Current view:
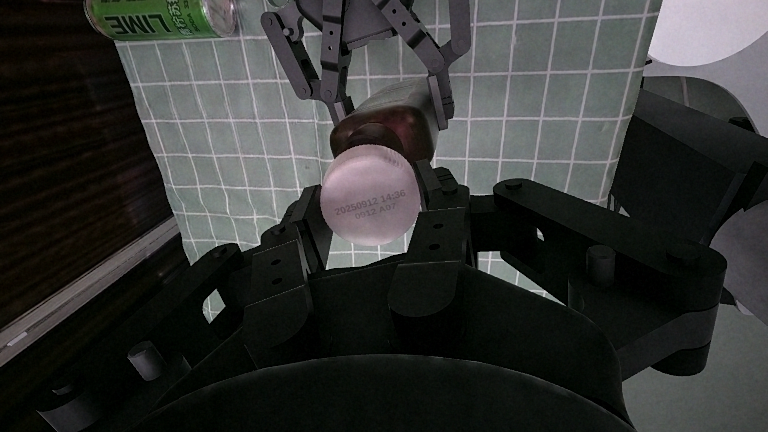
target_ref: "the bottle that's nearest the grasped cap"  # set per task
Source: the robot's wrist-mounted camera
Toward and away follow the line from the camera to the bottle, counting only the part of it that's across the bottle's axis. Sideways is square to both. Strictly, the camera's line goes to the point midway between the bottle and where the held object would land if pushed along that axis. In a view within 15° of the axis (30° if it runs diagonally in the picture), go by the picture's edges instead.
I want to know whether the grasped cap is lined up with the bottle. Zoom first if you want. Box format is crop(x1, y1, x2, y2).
crop(300, 80, 490, 270)
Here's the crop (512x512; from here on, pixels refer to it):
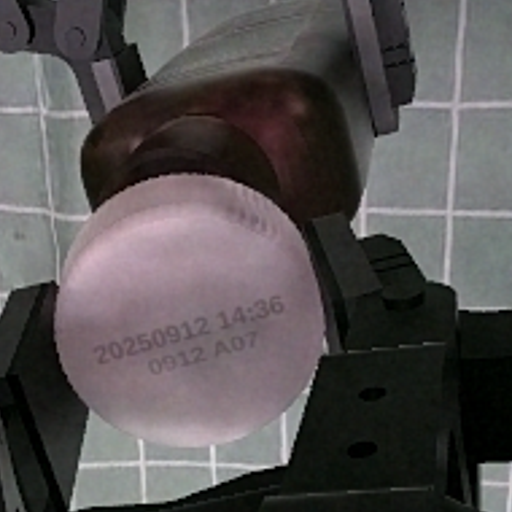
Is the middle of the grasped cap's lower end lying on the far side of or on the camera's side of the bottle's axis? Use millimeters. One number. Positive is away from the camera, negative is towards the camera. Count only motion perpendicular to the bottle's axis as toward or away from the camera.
-6.4
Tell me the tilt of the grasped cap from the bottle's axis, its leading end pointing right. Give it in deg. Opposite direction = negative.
-13
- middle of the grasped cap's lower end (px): [189, 295]
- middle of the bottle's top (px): [179, 235]
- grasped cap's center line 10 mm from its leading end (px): [190, 323]
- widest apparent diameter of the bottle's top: 180 px
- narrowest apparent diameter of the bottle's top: 160 px
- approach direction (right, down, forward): [0.19, -0.47, 0.86]
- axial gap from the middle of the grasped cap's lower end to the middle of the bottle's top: 31.7 mm
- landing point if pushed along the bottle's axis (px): [226, 228]
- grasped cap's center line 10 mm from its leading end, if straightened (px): [174, 321]
